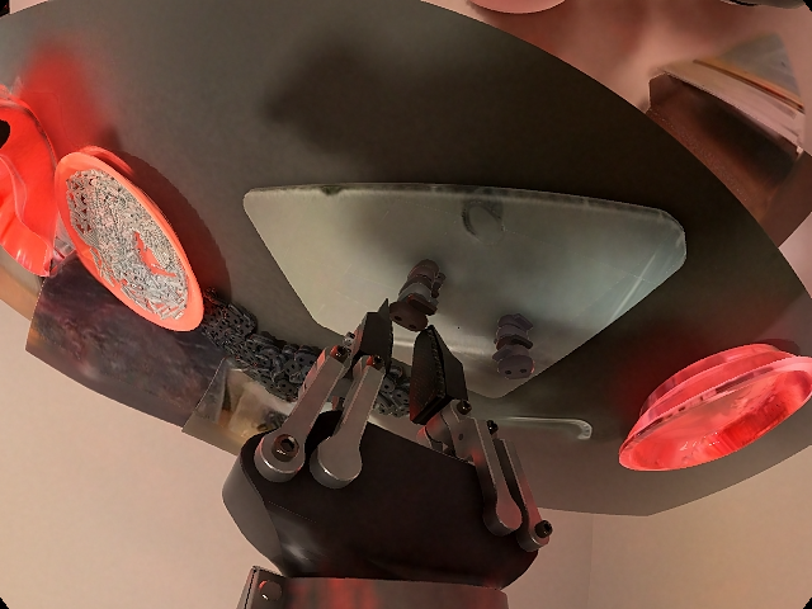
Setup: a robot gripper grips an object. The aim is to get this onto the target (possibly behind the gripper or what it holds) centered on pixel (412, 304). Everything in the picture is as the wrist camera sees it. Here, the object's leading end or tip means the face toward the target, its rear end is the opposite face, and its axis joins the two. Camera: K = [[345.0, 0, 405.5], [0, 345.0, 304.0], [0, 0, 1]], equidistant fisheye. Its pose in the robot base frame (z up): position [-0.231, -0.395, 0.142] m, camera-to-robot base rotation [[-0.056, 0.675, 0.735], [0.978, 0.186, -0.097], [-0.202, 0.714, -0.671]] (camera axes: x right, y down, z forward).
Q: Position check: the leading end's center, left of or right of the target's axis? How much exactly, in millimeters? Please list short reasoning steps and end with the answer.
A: Leading end at (409,310), target at (412,304)
Gap along the axis ≈ 2.5 mm
Pushed straight on, it lands at (410,307)
Its miss has a component of 0.7 px left
Scale that way ≈ 1.92 px/mm
Offset = 0.7 / 1.92 = 0.4 mm
=> 0.4 mm left
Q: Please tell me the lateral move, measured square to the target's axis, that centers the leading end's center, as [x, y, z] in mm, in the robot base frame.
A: [-2.4, 0.6, 0.0]
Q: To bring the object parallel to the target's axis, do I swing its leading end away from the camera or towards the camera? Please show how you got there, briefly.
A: If it were straight, the object would be seen about 49° from end-on
It's seen about 61° from end-on
Its rear end leans 61 - 49 = 12° away from the camera, so its leading end points towards the camera
=> Away
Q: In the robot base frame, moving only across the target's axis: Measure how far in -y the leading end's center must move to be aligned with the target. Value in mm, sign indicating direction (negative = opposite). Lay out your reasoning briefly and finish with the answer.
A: Move right ≈ 0.4 mm, along [0.11, 0.99, 0.00]
Move away from the camera ≈ -2.4 mm, along [0.99, -0.11, 0.00]
y: 0.4 × 0.99 + -2.4 × -0.11 = 0.7 mm
=> -0.7
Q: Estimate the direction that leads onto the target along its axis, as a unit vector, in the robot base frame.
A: [0.00, 0.00, -1.00]
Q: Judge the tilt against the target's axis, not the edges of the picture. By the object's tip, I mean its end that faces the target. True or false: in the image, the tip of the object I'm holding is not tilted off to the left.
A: True
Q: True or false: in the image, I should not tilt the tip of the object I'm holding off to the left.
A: False
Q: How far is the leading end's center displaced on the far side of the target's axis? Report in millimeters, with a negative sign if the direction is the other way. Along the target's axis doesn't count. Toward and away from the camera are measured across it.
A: 2.4
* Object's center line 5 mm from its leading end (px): (406,318)
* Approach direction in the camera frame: [0.20, -0.71, 0.67]
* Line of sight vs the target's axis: 48°
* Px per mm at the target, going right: 1.9
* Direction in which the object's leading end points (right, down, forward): [0.31, -0.81, 0.49]
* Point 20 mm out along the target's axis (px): (404,334)
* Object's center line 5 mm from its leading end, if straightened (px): (407,318)
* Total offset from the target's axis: 2.5 mm
